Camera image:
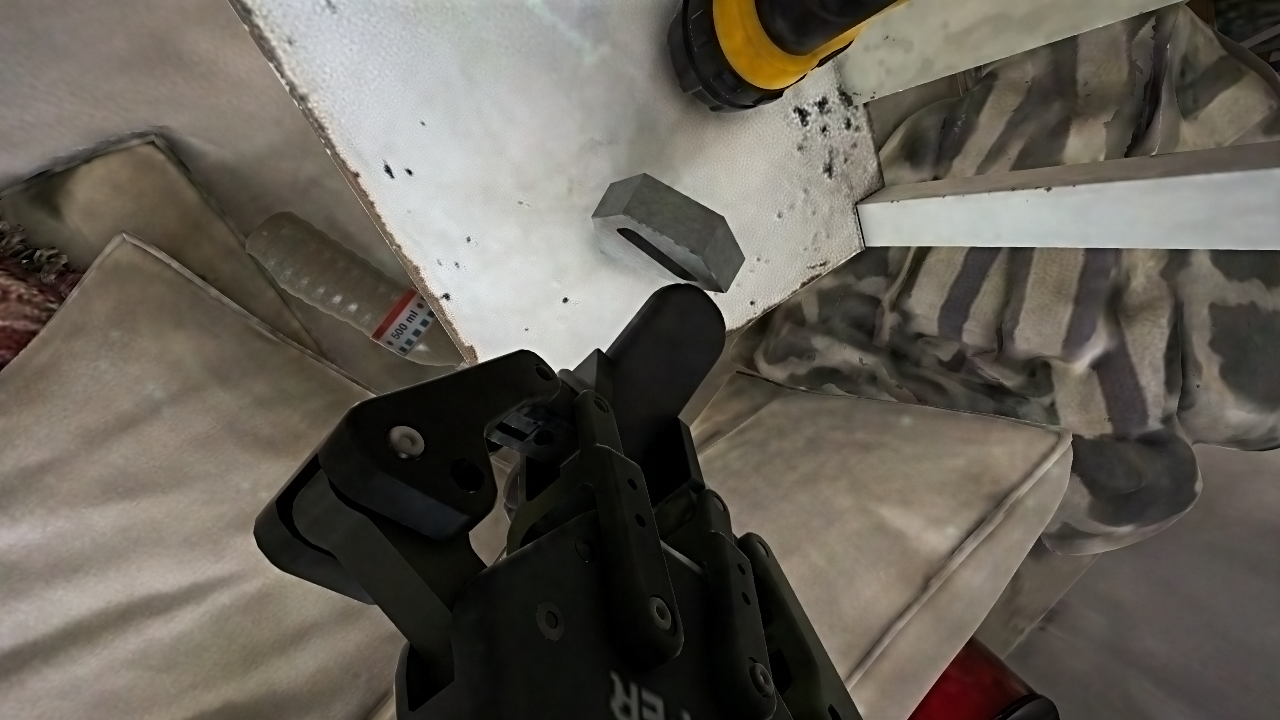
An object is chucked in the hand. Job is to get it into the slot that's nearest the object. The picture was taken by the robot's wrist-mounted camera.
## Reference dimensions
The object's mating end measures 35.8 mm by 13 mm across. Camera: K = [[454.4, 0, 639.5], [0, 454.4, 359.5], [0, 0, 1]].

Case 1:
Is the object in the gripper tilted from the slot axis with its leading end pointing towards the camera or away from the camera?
away
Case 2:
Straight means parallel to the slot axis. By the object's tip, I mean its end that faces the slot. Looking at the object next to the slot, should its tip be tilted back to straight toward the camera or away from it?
Its tip should be tilted back toward the camera.
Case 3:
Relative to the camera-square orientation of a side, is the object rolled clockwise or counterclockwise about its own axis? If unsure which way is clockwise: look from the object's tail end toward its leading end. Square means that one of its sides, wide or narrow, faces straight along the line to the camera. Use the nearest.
clockwise
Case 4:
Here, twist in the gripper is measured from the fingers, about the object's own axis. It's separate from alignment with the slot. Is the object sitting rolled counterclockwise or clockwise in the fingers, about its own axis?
clockwise
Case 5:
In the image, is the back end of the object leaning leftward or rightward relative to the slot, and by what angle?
Leftward, 8°
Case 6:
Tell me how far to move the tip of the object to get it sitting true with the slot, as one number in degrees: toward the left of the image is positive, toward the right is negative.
8°
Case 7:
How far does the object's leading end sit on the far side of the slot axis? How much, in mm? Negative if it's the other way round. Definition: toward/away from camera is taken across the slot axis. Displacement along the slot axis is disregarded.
-1.5
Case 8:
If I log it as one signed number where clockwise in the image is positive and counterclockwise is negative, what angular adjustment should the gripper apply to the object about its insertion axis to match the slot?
4°
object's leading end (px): (706, 299)
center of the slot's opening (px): (658, 256)
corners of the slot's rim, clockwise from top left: (612, 228), (630, 227), (702, 282), (681, 279)
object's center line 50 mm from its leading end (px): (635, 394)
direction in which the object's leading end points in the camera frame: [0.59, -0.76, 0.27]
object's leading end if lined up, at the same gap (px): (650, 268)
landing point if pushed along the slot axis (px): (713, 286)
